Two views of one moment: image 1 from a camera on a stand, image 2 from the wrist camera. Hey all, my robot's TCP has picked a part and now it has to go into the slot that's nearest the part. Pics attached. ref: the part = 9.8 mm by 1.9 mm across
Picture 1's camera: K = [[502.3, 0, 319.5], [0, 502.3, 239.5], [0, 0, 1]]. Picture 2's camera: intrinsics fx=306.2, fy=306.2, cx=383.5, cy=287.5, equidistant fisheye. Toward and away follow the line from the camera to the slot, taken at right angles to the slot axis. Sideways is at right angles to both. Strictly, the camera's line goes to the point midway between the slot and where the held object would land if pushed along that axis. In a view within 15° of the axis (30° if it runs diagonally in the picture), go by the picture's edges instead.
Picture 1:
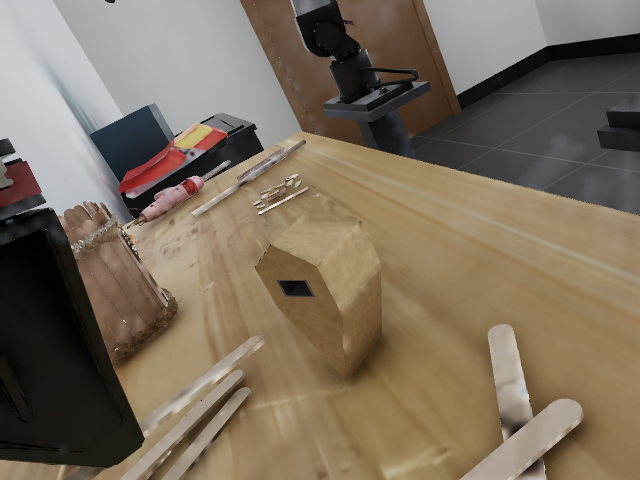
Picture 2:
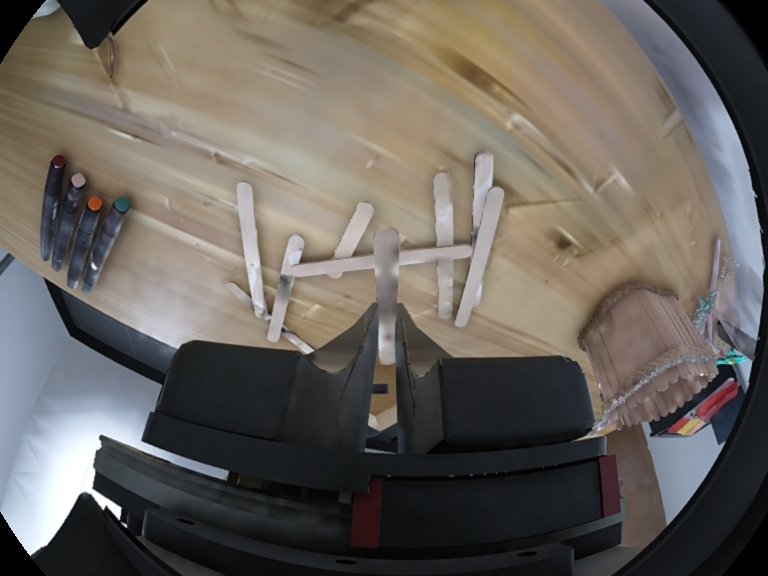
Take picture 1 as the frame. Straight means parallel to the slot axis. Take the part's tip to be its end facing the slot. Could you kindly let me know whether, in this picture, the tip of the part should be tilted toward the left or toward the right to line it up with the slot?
The tip should be tilted toward the left.

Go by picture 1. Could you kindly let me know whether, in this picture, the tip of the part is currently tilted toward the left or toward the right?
The tip is tilted toward the right.

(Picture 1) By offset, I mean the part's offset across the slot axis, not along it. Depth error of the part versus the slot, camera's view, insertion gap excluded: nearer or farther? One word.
farther

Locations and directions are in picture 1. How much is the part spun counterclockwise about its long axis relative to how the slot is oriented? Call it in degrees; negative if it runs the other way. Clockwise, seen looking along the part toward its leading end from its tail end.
6
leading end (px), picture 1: (264, 335)
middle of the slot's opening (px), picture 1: (295, 288)
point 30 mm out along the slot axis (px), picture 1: (245, 340)
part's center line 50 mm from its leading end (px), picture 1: (152, 421)
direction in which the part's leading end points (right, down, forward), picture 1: [0.66, -0.45, 0.60]
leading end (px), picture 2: (387, 363)
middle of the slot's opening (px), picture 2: (376, 388)
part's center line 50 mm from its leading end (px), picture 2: (386, 323)
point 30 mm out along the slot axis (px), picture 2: (370, 366)
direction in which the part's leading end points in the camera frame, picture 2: [0.01, 0.63, 0.78]
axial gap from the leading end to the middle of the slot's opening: 17.5 mm
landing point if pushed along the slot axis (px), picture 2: (389, 376)
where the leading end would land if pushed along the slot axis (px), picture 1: (291, 306)

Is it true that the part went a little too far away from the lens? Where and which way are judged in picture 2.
Yes
